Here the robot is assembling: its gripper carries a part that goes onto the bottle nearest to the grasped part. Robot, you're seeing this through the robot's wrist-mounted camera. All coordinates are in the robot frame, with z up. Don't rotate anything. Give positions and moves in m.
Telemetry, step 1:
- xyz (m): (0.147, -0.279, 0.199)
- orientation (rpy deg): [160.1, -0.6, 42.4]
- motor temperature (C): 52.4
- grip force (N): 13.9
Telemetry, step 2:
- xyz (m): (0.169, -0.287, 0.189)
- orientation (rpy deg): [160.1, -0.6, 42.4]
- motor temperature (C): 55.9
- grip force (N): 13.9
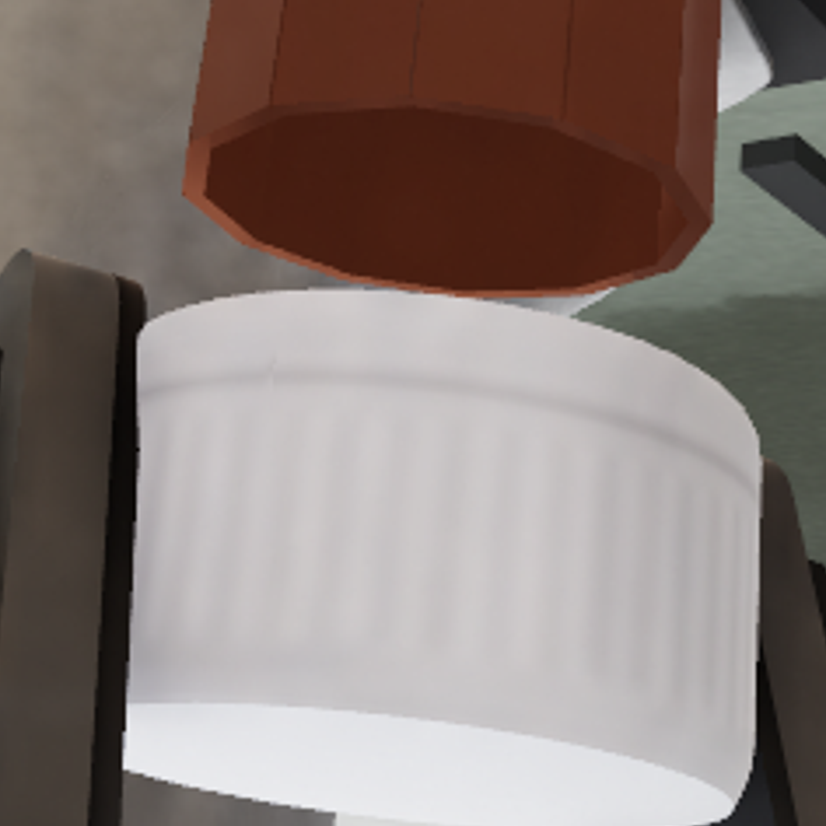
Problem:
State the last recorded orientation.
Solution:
[160.1, -0.6, 42.4]
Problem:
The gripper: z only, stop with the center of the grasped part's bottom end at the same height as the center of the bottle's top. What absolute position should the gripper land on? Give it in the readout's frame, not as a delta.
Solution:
(0.169, -0.287, 0.176)
